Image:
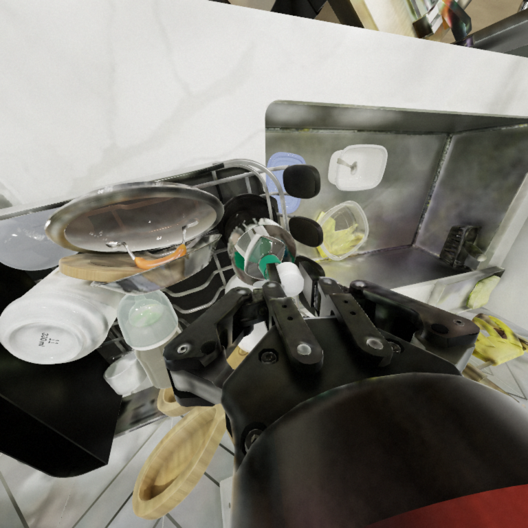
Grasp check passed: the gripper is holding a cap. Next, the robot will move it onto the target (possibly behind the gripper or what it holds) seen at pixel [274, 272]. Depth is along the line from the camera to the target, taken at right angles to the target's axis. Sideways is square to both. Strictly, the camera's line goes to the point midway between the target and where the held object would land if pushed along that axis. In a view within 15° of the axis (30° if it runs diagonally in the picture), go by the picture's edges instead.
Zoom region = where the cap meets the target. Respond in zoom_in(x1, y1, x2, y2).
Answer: zoom_in(230, 200, 330, 300)
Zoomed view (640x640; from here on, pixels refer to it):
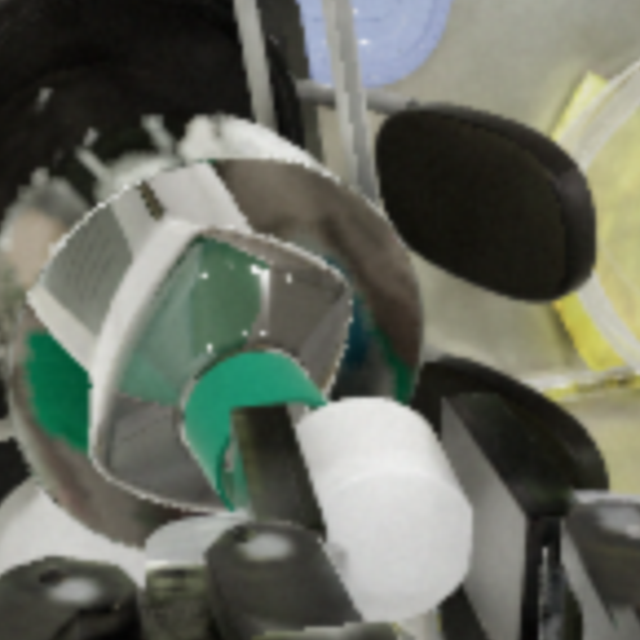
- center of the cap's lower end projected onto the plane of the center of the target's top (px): (338, 451)
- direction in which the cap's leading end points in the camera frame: [-0.10, -0.47, 0.88]
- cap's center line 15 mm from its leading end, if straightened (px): (402, 532)
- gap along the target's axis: 6.5 mm
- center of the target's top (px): (286, 464)
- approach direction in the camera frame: [-0.29, -0.43, 0.85]
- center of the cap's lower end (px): (356, 474)

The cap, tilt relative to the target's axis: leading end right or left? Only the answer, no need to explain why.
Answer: right

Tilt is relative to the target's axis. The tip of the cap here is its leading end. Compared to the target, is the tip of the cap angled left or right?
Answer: Right.
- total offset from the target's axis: 7.6 mm
